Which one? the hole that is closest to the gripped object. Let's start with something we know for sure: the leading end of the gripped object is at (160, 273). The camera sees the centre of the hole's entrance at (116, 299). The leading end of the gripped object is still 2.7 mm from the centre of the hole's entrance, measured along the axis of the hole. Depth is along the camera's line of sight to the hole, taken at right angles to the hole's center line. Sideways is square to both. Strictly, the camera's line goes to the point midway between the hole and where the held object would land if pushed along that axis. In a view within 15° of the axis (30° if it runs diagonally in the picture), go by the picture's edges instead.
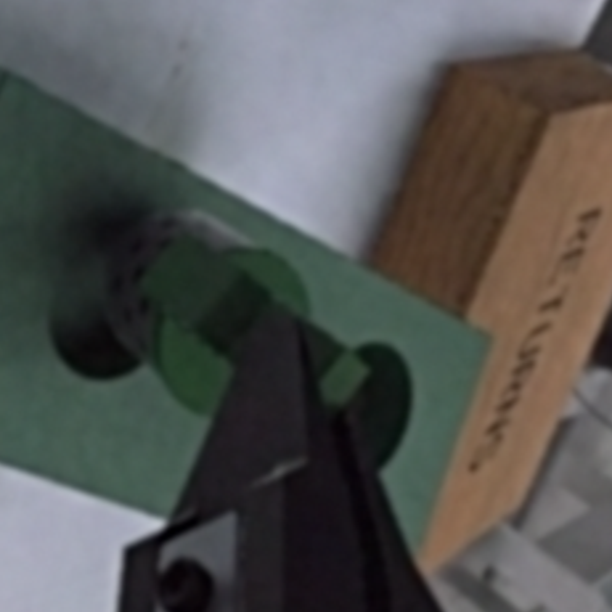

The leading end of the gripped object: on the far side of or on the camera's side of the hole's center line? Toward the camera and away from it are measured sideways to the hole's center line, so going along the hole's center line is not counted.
far side

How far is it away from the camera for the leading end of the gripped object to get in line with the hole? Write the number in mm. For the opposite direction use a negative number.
-4.3

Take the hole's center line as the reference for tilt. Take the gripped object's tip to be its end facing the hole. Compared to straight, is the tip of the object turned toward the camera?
No

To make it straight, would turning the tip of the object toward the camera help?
Yes

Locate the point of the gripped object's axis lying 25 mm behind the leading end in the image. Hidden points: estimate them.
(229, 327)

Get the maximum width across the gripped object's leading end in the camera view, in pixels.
133

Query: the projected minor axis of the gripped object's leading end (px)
112

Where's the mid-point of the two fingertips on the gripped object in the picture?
(288, 316)

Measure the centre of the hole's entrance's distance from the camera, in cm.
23.4 cm

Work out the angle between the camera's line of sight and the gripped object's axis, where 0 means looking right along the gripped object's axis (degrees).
31

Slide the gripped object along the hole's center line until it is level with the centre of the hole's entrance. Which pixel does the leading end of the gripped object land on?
(150, 269)

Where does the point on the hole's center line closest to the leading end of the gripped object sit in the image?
(126, 303)

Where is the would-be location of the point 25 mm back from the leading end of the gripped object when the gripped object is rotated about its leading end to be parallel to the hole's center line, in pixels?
(262, 315)
